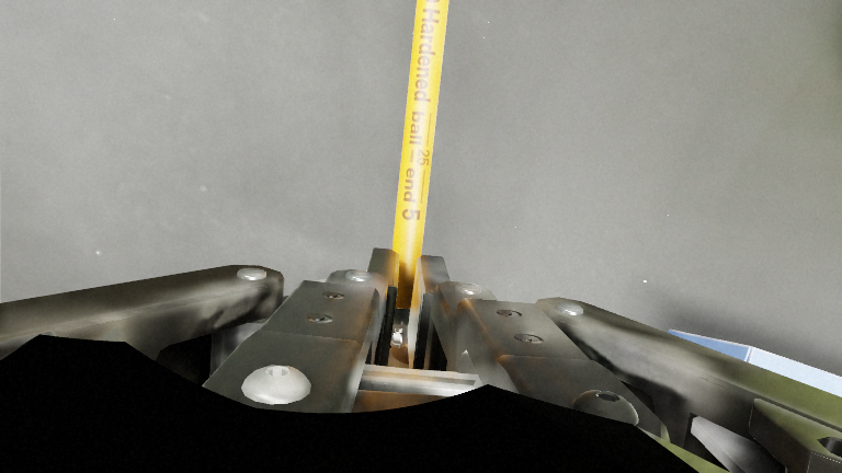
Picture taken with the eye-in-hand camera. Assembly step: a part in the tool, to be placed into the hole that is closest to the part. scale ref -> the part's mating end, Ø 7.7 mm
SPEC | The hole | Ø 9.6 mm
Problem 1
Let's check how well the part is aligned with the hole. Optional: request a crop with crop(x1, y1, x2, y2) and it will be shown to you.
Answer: crop(310, 230, 470, 390)
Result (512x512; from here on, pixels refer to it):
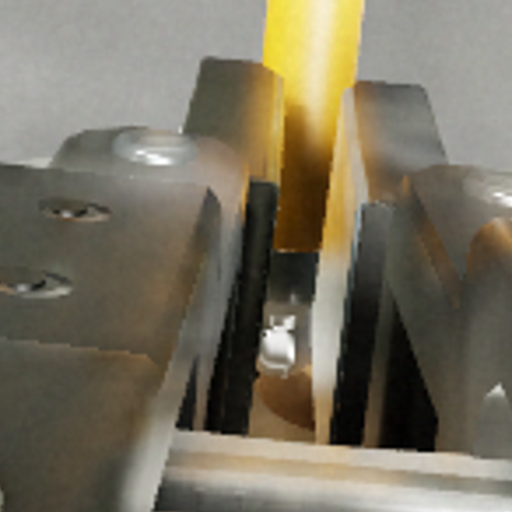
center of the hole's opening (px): (311, 396)
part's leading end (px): (277, 369)
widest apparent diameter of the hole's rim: 114 px
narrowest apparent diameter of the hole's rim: 63 px
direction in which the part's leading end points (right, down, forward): [-0.10, 0.98, 0.16]
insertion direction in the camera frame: [-0.27, 0.89, 0.36]
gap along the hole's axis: 0.0015 m
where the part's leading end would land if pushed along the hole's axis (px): (273, 384)

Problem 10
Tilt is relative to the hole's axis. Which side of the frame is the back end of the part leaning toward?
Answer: Left

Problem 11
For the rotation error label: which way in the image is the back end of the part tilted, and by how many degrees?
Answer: Left, 11°

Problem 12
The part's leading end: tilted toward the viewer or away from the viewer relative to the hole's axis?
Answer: toward

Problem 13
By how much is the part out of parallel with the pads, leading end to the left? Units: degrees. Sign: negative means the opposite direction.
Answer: 0

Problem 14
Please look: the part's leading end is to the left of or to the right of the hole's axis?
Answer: left

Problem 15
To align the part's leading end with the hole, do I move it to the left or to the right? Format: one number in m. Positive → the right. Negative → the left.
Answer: 0.0034
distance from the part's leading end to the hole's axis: 0.0034 m
